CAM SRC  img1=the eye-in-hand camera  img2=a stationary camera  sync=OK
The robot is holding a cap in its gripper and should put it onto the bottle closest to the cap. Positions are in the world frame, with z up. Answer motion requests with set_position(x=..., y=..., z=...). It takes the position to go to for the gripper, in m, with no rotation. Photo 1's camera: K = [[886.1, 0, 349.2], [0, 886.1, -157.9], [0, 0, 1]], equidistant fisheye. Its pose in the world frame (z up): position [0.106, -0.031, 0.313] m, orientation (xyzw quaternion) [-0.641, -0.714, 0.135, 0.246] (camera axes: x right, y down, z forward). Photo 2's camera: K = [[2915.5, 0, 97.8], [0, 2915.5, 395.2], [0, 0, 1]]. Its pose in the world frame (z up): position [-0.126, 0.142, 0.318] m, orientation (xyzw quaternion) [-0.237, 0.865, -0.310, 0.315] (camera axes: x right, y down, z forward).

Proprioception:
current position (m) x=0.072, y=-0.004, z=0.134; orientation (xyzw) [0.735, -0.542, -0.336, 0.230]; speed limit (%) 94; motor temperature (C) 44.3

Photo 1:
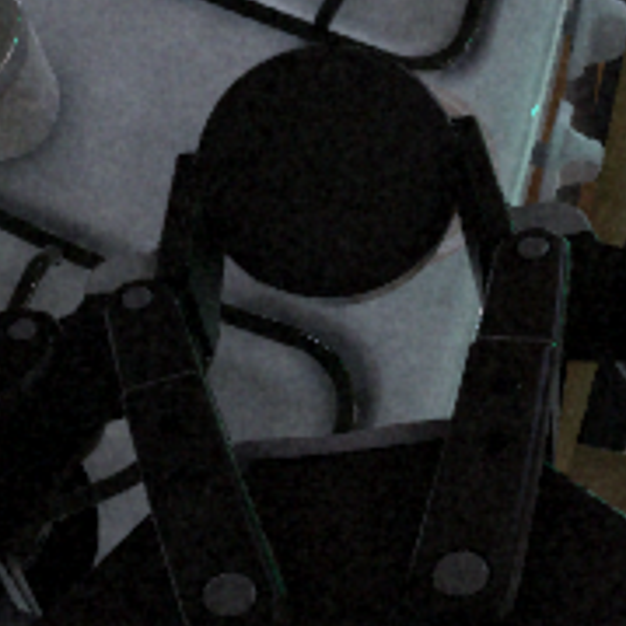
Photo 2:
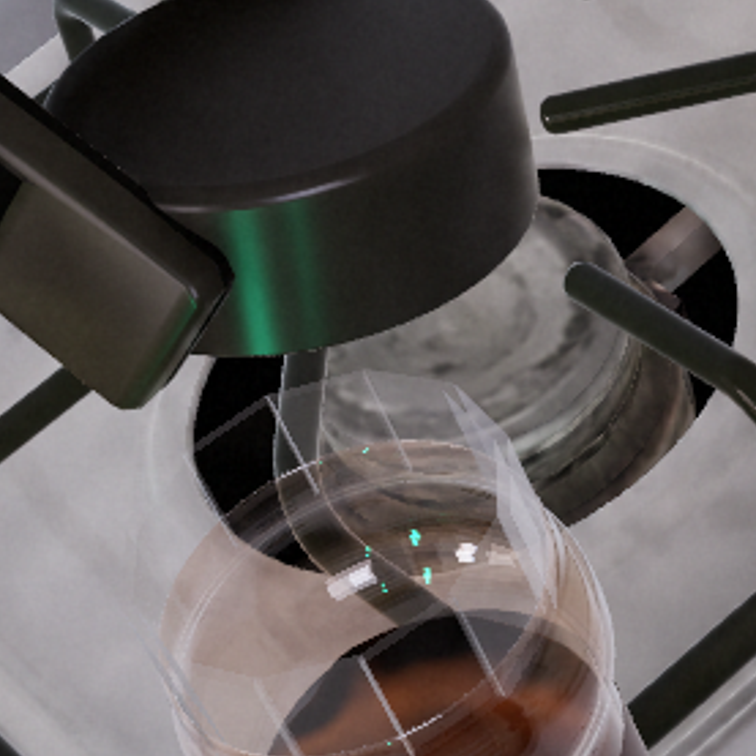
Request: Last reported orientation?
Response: [0.735, -0.542, -0.336, 0.230]
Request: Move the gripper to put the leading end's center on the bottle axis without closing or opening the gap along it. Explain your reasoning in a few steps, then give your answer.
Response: Now at x=0.072, y=-0.004, z=0.134
Move by x=-0.011, y=0.024, z=0.000
x: 0.072 - 0.011 = 0.061
y: -0.004 + 0.024 = 0.020
z: 0.134 + 0.000 = 0.134
Final answer: set_position(x=0.061, y=0.020, z=0.134)
